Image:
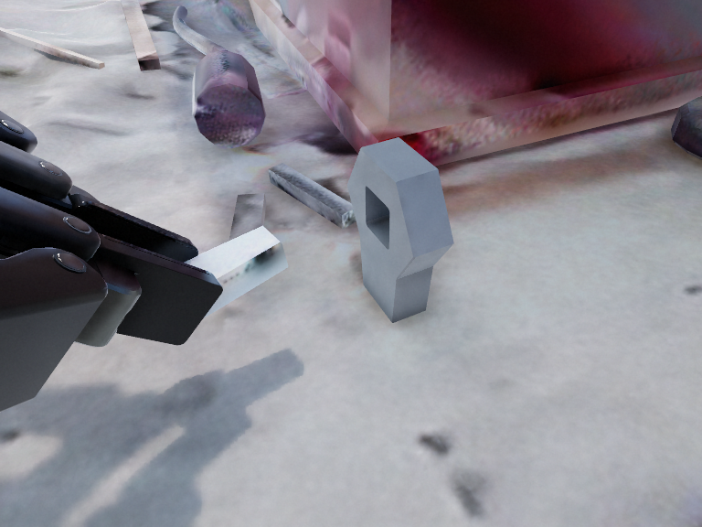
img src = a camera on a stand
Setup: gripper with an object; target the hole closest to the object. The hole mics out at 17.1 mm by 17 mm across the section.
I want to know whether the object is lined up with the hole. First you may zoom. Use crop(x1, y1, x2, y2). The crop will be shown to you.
crop(160, 90, 430, 360)
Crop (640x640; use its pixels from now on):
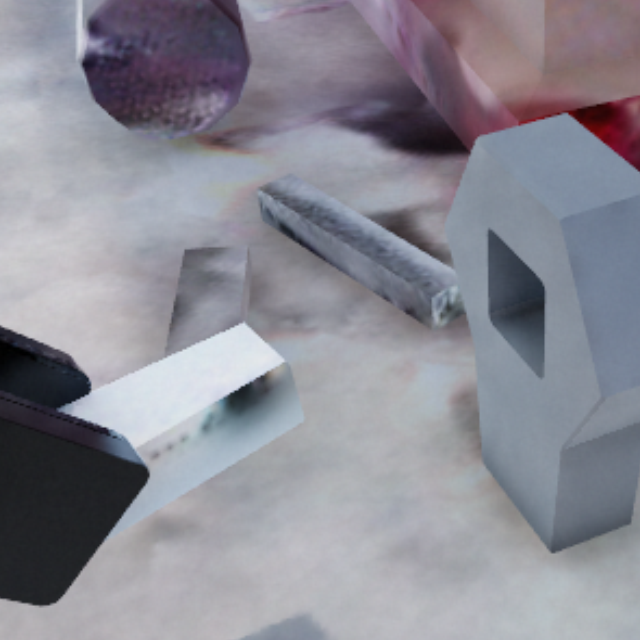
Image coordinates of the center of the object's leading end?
(278, 370)
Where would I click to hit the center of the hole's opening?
(515, 303)
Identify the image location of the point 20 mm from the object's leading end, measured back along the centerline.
(141, 442)
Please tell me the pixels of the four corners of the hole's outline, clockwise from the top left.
(487, 224), (545, 284), (543, 383), (488, 320)
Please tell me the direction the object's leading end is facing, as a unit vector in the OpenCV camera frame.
[0.82, -0.47, 0.33]
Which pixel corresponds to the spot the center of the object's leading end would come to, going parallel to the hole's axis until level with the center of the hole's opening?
(516, 294)
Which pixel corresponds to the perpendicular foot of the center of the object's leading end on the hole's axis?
(278, 379)
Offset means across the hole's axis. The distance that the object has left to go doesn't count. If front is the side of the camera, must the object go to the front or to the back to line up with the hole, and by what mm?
To the back, 1.5 mm.
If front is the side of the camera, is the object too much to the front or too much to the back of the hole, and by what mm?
Too much to the front, 1.5 mm.
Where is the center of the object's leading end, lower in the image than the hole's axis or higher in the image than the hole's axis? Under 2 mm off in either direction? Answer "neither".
neither
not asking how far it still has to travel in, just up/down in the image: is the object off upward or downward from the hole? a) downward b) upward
b
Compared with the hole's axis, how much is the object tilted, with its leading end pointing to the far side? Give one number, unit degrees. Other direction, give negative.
2
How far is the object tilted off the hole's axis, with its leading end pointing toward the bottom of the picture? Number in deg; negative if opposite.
-10
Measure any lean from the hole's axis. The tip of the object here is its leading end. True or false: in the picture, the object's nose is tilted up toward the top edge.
True
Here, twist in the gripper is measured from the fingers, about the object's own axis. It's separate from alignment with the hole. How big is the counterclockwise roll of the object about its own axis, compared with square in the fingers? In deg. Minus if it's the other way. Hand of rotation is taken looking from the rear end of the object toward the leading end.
-1
